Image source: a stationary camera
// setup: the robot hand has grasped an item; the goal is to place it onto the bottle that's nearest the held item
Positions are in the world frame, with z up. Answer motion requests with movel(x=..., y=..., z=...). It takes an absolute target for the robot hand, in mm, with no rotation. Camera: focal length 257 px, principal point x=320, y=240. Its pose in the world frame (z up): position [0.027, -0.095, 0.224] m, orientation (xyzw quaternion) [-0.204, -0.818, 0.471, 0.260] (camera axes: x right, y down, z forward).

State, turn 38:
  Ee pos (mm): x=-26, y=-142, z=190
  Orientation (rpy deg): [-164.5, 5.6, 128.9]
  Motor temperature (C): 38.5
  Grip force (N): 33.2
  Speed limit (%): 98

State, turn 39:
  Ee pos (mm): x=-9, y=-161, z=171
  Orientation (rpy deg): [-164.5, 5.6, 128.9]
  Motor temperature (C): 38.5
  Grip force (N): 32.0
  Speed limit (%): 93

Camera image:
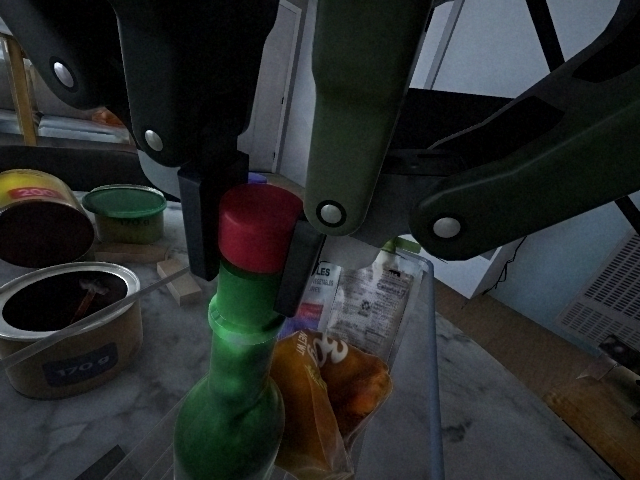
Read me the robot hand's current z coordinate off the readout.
171 mm
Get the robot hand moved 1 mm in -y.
movel(x=-9, y=-162, z=171)
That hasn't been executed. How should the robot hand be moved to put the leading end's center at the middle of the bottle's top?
movel(x=-9, y=-161, z=165)
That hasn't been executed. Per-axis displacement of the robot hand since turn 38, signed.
x=17, y=-19, z=-19
